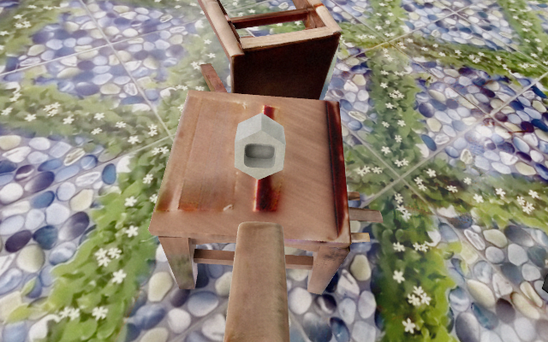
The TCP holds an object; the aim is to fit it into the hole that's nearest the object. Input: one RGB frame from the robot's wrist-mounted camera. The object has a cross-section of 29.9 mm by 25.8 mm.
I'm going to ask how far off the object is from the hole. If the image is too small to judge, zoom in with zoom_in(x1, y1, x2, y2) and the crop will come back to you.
zoom_in(60, 62, 340, 342)
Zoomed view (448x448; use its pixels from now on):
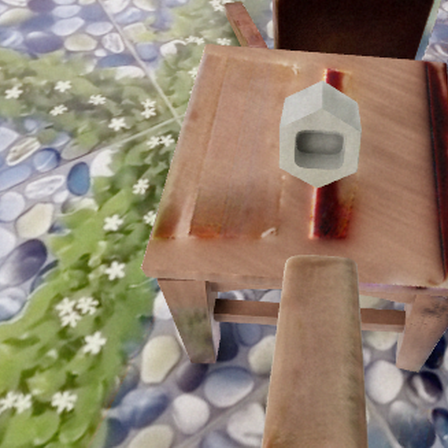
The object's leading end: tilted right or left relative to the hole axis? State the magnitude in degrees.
1° right
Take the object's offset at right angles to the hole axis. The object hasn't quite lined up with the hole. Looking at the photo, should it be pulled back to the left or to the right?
It should be pulled back to the left.
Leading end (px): (320, 274)
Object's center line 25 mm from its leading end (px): (319, 321)
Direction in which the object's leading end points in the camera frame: [-0.02, -0.52, 0.85]
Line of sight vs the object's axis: 44°
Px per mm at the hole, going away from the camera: 1.4
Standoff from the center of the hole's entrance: 10.51 cm
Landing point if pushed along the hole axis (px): (322, 152)
